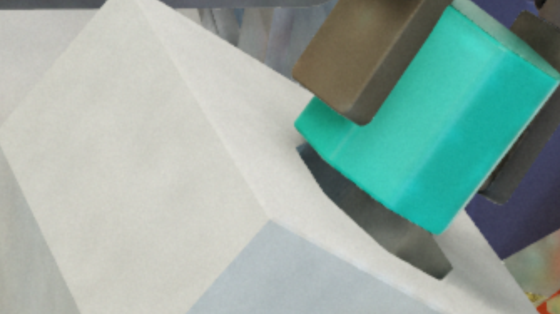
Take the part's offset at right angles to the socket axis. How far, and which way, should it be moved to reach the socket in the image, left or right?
5.0 mm right

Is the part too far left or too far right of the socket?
left

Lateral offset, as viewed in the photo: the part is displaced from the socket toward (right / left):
Left

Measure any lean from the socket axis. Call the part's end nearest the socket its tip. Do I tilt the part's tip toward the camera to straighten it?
No.

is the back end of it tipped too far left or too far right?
left

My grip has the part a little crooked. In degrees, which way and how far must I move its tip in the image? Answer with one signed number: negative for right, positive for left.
4.9°
